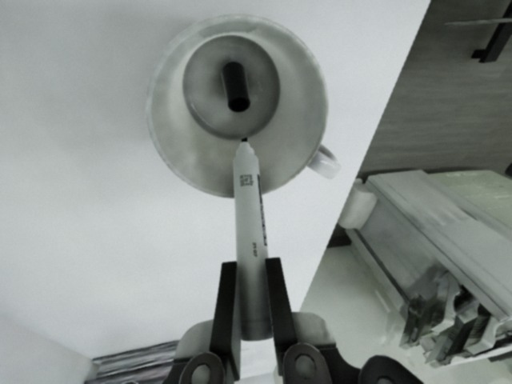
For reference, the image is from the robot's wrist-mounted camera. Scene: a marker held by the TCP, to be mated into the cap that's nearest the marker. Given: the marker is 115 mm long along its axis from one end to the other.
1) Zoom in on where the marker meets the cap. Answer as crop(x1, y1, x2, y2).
crop(180, 70, 290, 180)
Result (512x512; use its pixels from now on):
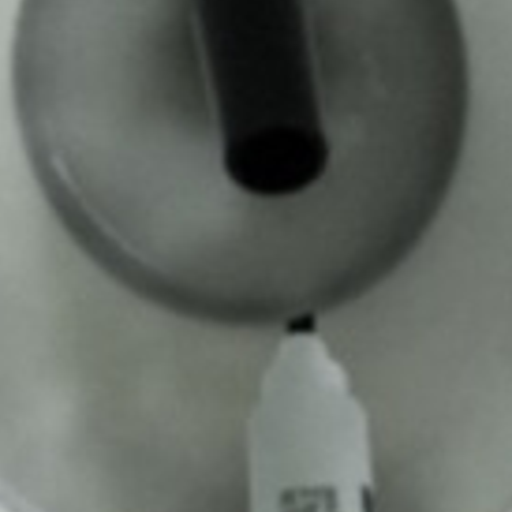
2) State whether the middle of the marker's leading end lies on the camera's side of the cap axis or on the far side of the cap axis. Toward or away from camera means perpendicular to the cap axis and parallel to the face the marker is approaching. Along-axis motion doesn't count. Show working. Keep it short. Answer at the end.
Leading end at (302, 318), cap at (276, 159)
Gap along the axis ≈ 27.1 mm
Pushed straight in, it lands at (279, 177)
Its miss has a component of 18.2 px away from the camera
Scale that way ≈ 4.66 px/mm
Offset = 18.2 / 4.66 = 3.9 mm
=> far side
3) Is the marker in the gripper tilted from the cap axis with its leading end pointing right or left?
right
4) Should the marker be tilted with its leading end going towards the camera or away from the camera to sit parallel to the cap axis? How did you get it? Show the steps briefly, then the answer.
If it were straight, the marker would be seen about 55° from end-on
It's seen about 47° from end-on
Its back end leans 55 - 47 = 8° towards the camera, so its leading end points away from the camera
=> towards
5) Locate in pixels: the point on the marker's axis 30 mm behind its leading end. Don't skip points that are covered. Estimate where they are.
(314, 483)
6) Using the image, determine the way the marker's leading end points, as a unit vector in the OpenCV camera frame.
[-0.08, -0.88, 0.47]
